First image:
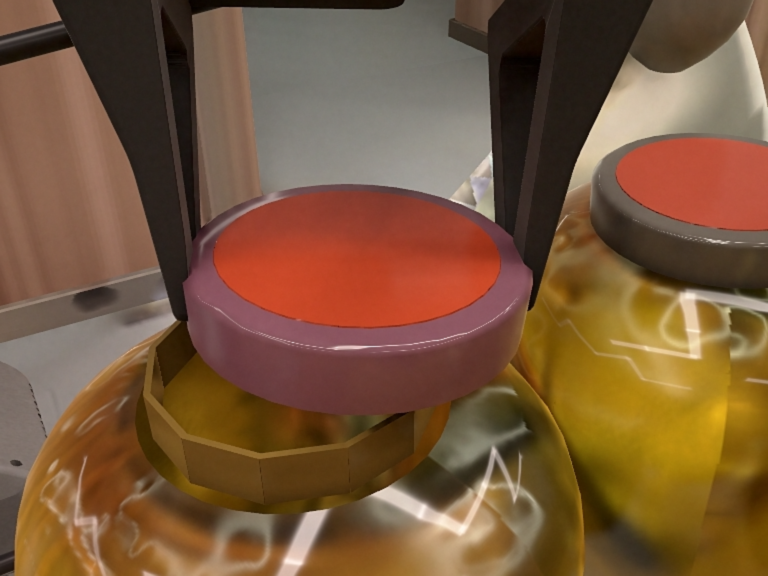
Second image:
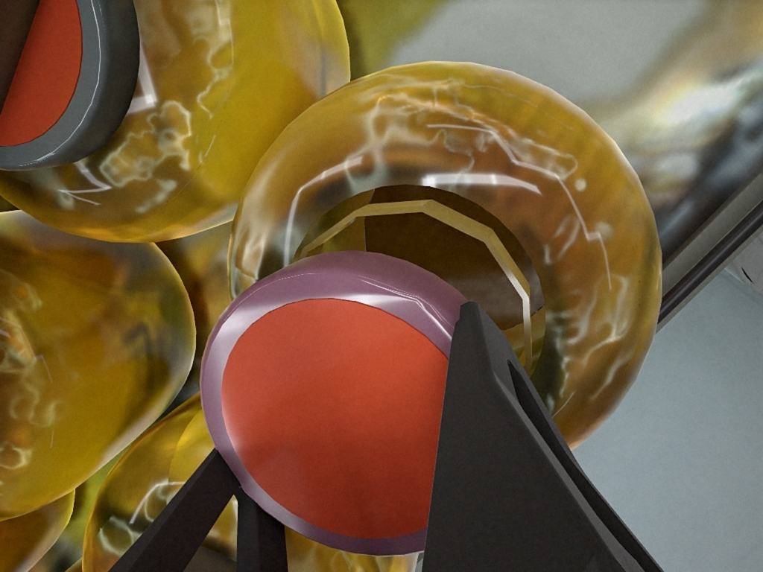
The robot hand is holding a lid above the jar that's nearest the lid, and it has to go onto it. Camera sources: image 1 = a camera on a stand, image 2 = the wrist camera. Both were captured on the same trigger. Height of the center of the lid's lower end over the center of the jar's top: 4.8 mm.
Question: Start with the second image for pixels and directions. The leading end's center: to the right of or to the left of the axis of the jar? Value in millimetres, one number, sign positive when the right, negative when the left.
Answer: -7.8

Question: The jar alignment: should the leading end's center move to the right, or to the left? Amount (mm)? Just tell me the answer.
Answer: 7.8 mm right

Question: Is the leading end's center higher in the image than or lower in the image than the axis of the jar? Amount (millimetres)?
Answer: 14.4 mm lower

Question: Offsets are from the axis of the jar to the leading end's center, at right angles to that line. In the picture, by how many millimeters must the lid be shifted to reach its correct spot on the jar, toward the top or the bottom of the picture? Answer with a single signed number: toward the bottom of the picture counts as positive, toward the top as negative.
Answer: -14.4 mm

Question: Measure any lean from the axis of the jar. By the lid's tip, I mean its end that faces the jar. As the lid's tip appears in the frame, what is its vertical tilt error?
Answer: Tip tilted up
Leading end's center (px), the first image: (356, 309)
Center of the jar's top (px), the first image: (292, 353)
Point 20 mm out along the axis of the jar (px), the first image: (285, 273)
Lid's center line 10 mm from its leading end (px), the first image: (357, 269)
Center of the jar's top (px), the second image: (399, 334)
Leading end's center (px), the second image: (363, 393)
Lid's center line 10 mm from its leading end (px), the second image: (349, 414)
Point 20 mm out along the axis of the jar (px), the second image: (378, 366)
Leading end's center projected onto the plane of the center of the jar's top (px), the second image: (368, 385)
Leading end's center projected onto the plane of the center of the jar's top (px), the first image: (357, 327)

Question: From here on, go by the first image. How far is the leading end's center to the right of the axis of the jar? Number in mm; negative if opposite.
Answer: 14.3

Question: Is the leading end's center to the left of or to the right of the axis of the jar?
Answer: Right
